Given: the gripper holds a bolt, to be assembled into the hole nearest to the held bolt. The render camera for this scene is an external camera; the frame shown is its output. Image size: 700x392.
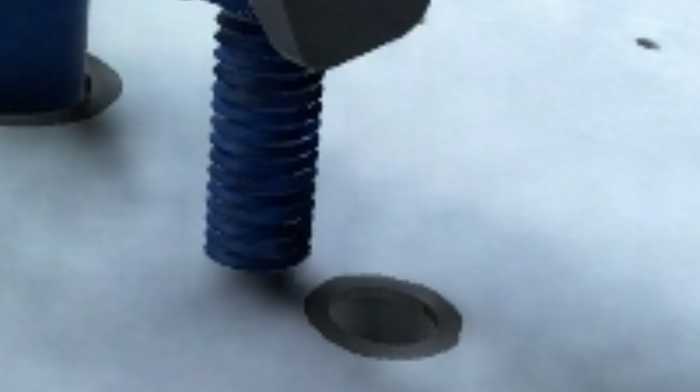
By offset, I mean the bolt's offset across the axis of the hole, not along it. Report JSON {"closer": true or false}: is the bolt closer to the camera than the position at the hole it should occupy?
{"closer": false}

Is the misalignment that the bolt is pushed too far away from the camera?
Yes

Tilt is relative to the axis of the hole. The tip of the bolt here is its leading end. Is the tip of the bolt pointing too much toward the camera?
Yes

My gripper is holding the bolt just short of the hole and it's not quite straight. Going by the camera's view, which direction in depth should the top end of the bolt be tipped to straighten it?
Toward the camera

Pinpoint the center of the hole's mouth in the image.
x=384, y=315

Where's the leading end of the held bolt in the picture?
x=257, y=250

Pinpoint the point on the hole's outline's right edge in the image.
x=439, y=324

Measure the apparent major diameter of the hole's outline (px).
111 px

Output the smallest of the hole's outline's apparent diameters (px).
55 px

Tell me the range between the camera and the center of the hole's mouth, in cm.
12.6 cm

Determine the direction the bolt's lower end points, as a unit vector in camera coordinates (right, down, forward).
[-0.18, 0.85, 0.49]

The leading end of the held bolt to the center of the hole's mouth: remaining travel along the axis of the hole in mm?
2.2 mm

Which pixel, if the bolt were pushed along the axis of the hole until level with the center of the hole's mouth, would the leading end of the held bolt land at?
x=254, y=274

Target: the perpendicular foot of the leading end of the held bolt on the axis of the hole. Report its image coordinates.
x=388, y=291
